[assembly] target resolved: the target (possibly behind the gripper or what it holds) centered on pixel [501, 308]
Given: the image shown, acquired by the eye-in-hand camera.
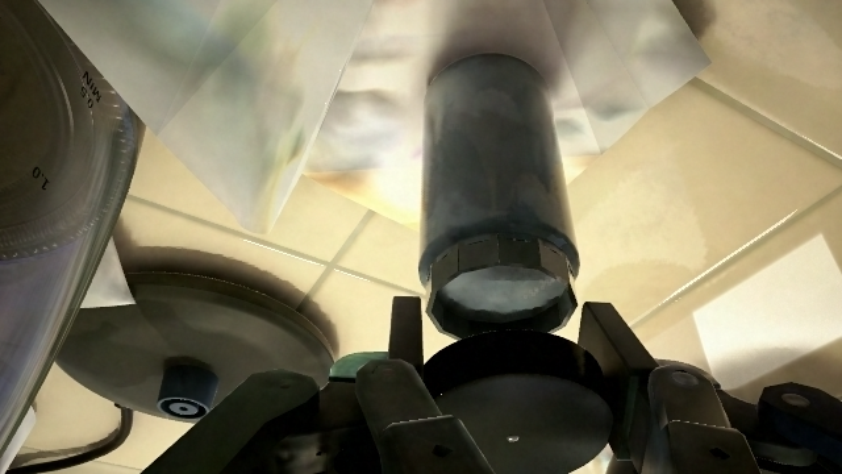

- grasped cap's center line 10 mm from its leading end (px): (511, 428)
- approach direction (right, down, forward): [0.02, -0.76, 0.65]
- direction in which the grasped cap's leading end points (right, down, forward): [0.00, -0.66, 0.75]
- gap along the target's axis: 21.8 mm
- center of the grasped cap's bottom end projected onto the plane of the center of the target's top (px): (501, 312)
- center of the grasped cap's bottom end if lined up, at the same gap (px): (506, 386)

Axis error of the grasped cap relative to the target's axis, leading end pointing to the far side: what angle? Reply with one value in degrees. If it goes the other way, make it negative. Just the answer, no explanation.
8

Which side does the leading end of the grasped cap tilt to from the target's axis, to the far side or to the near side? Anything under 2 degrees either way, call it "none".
far side

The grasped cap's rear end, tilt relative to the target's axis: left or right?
right

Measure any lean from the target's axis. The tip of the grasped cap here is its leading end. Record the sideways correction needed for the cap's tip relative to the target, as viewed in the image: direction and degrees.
Right, 2°

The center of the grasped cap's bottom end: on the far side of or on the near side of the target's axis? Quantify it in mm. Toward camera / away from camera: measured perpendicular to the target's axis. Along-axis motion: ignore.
1.9 mm to the far side

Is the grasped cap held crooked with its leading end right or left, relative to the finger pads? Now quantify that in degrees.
0 degrees
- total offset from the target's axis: 1.9 mm
